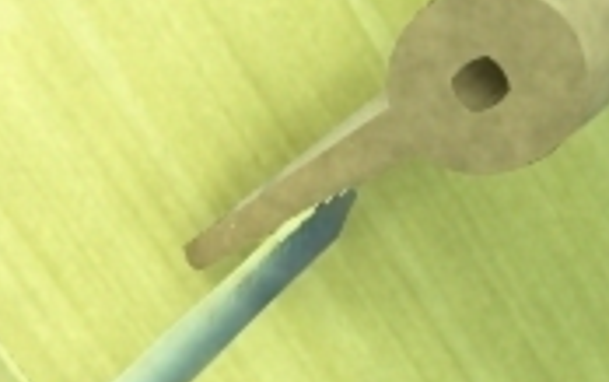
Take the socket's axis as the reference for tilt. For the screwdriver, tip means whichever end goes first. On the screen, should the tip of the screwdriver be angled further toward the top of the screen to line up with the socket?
No
